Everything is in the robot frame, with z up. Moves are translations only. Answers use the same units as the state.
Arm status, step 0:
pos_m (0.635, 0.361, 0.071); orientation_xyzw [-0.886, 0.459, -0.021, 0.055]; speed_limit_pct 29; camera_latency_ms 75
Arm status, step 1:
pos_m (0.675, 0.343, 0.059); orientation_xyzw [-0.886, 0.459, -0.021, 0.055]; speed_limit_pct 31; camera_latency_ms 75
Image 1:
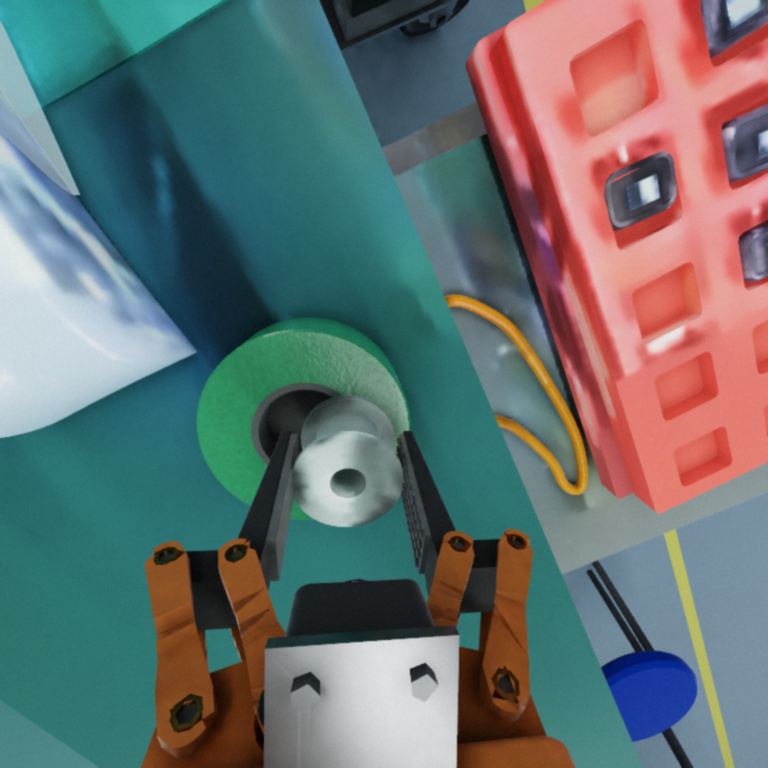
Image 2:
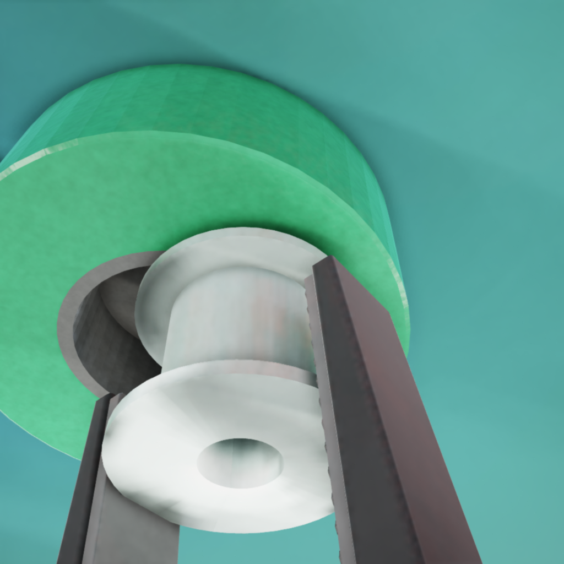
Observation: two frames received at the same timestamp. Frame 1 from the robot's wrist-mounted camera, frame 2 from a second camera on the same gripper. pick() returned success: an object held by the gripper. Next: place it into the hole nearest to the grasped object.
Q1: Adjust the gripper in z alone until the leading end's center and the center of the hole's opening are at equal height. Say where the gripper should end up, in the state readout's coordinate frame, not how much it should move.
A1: (0.675, 0.343, 0.056)

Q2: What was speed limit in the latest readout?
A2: 31%
